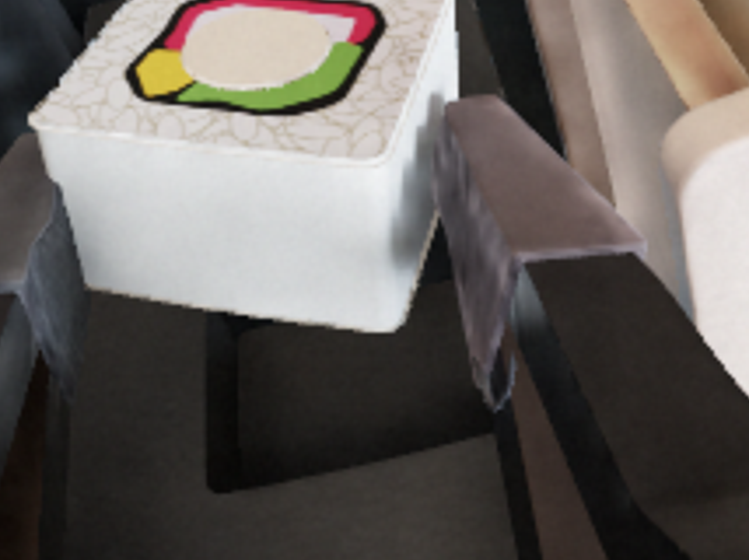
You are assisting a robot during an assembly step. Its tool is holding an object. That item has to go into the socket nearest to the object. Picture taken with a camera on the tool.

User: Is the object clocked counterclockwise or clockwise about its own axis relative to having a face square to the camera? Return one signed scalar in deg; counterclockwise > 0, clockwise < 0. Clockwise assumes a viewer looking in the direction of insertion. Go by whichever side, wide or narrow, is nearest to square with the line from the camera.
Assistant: -22
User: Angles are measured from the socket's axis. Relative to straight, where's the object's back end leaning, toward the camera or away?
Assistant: It's leaning away from the camera.
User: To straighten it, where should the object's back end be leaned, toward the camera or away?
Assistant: It should be leaned toward the camera.
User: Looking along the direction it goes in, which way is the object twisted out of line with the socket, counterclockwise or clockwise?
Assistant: It's twisted 19° clockwise out of line.
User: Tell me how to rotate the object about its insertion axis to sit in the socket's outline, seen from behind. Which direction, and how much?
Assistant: Counterclockwise, 19 degrees
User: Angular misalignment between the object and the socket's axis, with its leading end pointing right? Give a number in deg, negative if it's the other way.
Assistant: -13
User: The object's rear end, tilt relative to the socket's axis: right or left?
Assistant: Right
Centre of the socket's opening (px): (344, 347)
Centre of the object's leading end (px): (278, 206)
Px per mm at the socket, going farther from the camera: 5.7
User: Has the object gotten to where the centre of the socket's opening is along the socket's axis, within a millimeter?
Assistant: No
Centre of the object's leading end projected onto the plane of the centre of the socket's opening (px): (345, 347)
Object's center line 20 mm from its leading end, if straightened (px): (219, 77)
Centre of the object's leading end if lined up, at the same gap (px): (277, 207)
